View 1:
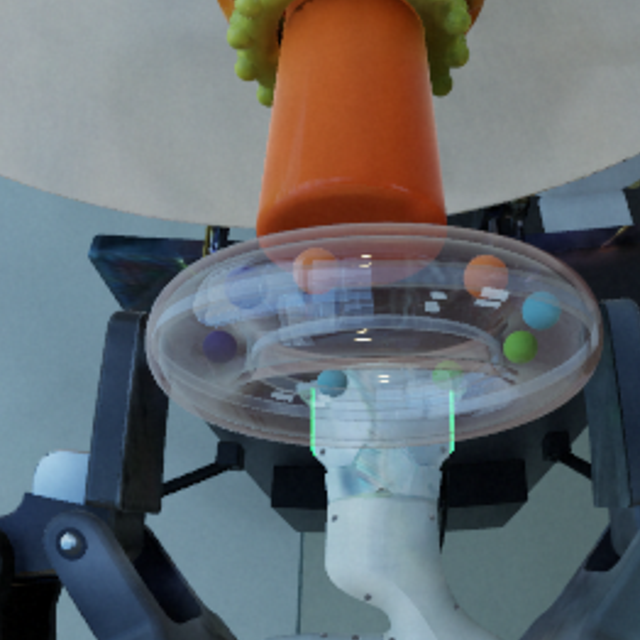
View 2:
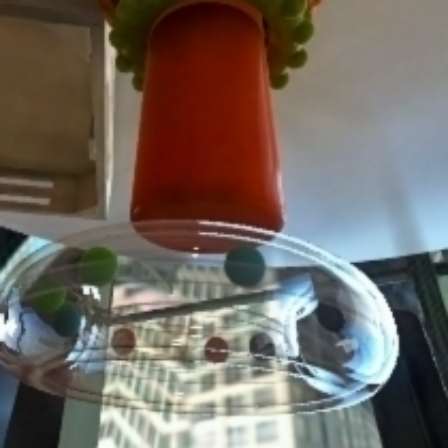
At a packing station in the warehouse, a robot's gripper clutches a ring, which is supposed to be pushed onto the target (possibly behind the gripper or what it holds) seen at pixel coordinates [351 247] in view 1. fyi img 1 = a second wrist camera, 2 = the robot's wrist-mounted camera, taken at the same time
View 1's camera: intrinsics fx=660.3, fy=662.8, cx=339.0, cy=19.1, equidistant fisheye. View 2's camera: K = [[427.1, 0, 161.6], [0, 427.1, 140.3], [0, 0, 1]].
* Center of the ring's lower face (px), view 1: (374, 309)
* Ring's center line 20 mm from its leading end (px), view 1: (375, 408)
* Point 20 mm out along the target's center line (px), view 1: (350, 334)
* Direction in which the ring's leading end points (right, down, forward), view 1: [0.01, -0.67, 0.74]
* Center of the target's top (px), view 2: (206, 232)
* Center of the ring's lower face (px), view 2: (187, 289)
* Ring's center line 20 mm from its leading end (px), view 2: (185, 385)
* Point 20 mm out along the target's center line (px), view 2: (207, 315)
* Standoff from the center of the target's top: 14.5 mm
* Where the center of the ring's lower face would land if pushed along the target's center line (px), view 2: (188, 231)
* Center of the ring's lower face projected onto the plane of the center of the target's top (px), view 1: (373, 248)
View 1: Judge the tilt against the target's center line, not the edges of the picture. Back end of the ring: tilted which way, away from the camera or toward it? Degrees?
Away from the camera, 5°
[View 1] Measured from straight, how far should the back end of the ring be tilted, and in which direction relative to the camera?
5°, toward the camera
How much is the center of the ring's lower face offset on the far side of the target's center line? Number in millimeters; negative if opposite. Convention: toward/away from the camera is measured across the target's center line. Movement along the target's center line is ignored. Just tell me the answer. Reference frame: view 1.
+0.3
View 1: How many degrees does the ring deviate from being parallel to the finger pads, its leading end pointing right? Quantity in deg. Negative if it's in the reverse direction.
0
